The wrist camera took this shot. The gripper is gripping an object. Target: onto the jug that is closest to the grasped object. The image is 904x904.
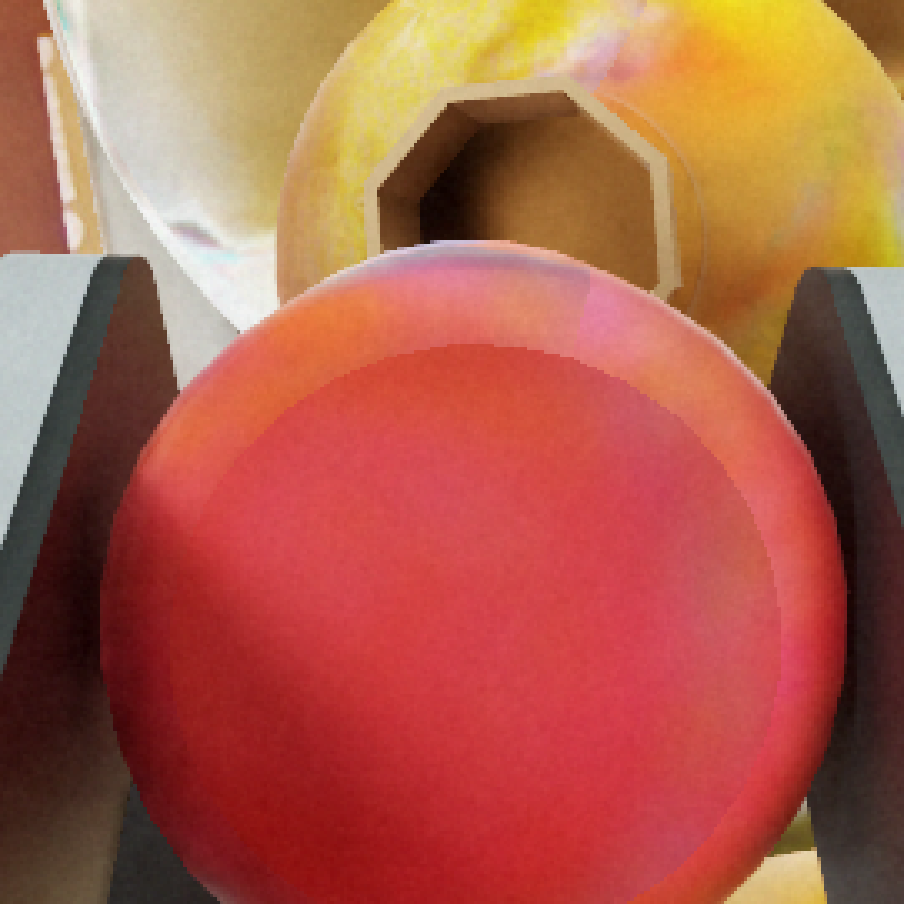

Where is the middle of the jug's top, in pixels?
[515, 235]
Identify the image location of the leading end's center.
[472, 523]
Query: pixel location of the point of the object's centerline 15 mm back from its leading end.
[476, 599]
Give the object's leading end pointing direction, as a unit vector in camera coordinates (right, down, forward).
[-0.03, -0.06, 1.00]
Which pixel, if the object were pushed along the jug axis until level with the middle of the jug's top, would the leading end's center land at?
[551, 452]
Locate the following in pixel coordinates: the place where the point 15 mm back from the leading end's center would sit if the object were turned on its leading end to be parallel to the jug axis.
[412, 577]
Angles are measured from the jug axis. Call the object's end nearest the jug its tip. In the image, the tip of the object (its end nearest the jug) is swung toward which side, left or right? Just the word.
left
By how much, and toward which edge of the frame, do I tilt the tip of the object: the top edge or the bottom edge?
4° toward the bottom edge
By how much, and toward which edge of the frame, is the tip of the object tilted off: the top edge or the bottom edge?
4° toward the top edge
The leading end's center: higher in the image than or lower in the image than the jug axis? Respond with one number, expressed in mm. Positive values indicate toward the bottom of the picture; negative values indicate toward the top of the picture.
19.6
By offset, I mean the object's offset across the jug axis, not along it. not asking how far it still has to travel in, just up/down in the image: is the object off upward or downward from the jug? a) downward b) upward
a
